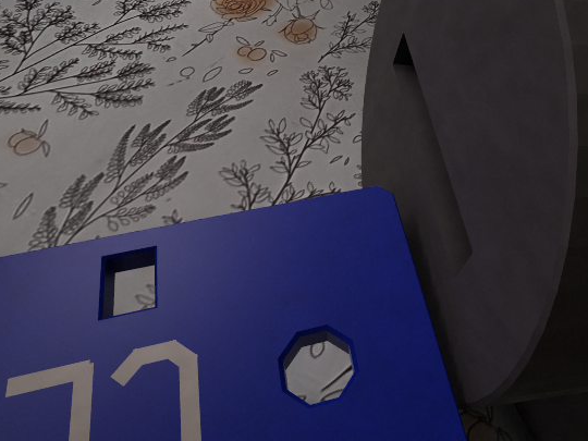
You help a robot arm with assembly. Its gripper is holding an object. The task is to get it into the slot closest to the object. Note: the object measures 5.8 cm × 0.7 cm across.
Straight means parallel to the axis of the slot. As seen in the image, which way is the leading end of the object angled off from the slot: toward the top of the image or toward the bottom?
top
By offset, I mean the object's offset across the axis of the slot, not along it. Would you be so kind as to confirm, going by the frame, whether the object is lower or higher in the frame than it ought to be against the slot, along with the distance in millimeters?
Lower, 35 mm
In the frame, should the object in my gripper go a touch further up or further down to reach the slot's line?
up
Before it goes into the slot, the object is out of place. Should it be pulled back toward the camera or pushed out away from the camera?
Pushed out
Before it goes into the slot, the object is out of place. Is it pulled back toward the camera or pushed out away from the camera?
Pulled back
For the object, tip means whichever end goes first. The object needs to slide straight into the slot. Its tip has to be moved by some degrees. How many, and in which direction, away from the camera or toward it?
9 degrees, away from the camera.
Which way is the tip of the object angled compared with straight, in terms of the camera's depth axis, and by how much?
Toward the camera, 9°
